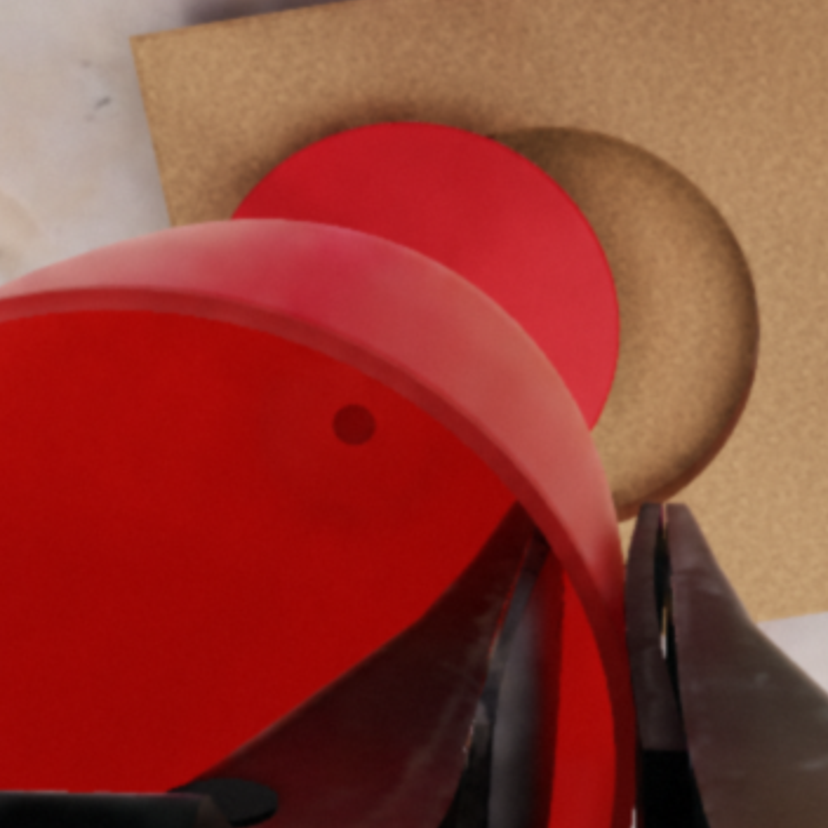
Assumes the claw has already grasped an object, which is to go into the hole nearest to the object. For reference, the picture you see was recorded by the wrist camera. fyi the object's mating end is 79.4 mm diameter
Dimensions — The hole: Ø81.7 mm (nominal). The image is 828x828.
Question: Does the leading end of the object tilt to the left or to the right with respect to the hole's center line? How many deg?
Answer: 1 degree left
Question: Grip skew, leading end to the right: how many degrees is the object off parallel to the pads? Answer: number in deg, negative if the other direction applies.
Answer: -1
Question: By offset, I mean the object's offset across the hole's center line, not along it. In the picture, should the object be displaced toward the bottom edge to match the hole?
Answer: Yes
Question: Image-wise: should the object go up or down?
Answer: Down
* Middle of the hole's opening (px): (551, 335)
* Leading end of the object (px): (412, 328)
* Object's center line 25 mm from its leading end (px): (393, 360)
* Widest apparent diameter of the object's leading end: 417 px
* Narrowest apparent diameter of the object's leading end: 399 px
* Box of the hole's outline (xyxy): [342, 126, 759, 533]
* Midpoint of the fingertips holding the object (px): (600, 484)
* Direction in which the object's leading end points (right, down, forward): [-0.02, -0.19, 0.98]
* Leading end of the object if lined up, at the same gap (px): (549, 341)
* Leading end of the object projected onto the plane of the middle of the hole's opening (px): (417, 322)
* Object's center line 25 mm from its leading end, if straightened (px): (389, 360)
